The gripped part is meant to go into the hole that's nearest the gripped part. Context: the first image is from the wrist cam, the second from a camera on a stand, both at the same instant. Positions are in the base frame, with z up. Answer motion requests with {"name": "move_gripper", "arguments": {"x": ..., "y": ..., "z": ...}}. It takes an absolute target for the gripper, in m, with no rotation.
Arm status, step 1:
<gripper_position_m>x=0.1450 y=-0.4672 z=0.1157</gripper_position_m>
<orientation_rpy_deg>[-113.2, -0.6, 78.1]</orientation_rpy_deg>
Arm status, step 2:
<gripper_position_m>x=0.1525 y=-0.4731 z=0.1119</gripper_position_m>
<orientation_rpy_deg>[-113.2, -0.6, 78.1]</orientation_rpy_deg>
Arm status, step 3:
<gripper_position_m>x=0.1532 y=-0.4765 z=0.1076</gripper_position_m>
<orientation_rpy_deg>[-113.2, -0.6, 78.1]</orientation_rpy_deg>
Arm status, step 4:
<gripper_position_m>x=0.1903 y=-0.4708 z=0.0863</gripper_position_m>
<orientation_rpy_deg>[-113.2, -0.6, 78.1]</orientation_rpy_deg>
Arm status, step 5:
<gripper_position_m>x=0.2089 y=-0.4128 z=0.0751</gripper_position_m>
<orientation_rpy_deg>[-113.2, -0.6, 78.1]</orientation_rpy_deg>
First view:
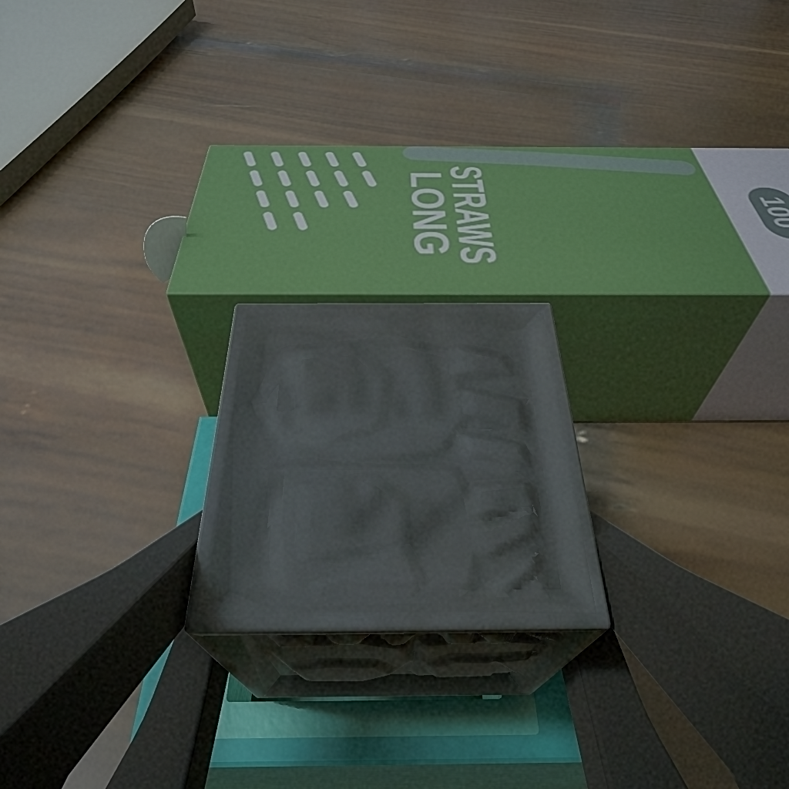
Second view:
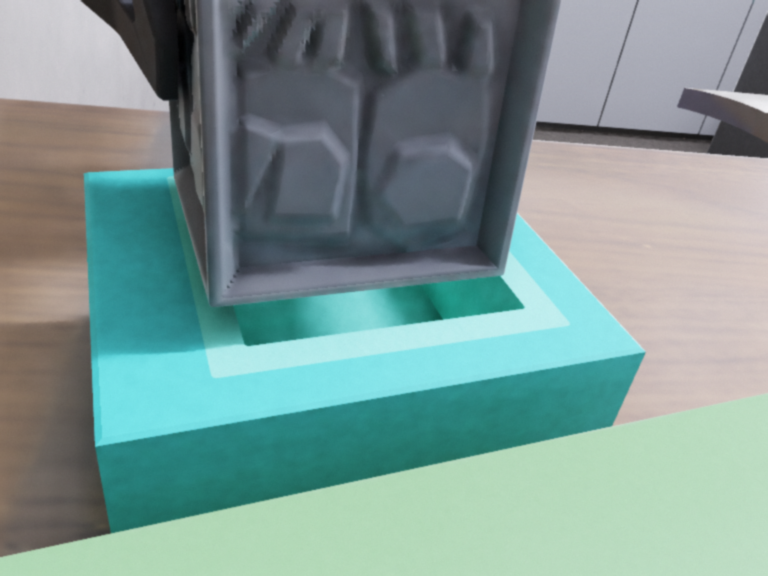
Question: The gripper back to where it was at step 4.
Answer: {"name": "move_gripper", "arguments": {"x": 0.1903, "y": -0.4708, "z": 0.0863}}
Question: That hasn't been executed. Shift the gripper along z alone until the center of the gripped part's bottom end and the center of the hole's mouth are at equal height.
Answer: {"name": "move_gripper", "arguments": {"x": 0.2089, "y": -0.4128, "z": 0.0698}}
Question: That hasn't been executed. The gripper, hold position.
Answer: {"name": "move_gripper", "arguments": {"x": 0.2089, "y": -0.4128, "z": 0.0751}}
